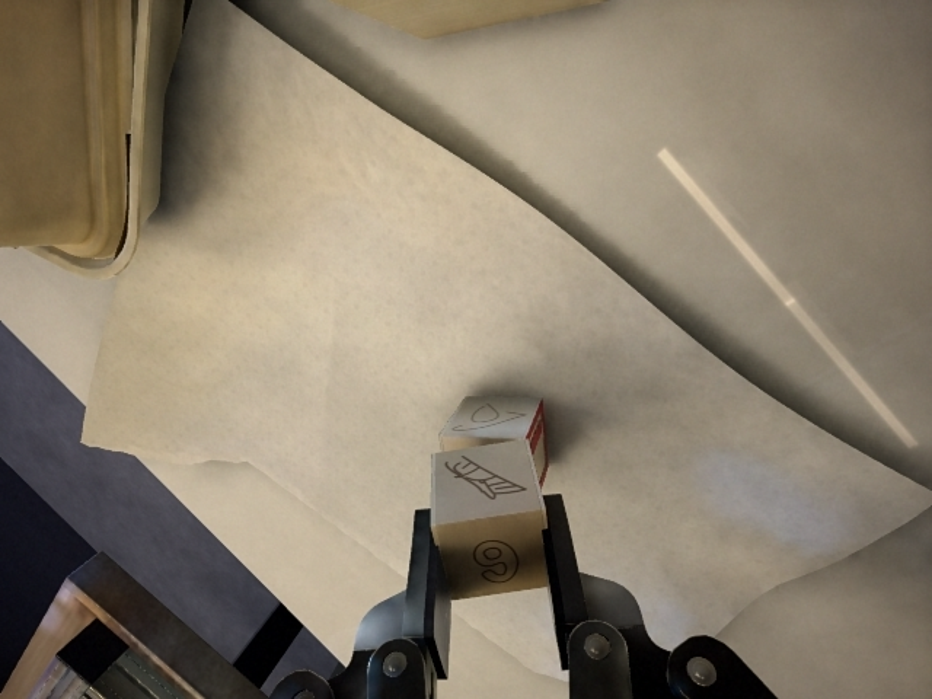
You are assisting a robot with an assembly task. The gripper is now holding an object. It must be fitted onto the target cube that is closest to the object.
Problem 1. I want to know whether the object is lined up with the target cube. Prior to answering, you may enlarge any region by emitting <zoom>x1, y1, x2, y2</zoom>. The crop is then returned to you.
<zoom>340, 360, 590, 610</zoom>
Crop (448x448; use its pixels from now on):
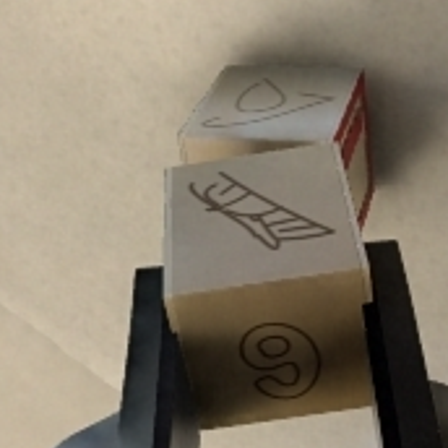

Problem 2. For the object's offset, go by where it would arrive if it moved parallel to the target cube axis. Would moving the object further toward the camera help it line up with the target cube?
No

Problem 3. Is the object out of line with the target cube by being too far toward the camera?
Yes

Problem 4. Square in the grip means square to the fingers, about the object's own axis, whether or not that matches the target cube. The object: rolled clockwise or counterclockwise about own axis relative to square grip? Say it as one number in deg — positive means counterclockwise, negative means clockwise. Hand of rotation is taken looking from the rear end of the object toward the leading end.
1
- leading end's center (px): (262, 219)
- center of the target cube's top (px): (262, 207)
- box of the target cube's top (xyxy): [176, 134, 347, 281]
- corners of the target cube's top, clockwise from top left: (176, 134), (333, 142), (347, 281), (199, 265)
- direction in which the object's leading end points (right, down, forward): [-0.05, -0.45, 0.89]
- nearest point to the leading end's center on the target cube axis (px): (250, 232)
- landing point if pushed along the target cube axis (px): (274, 194)
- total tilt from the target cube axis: 21°
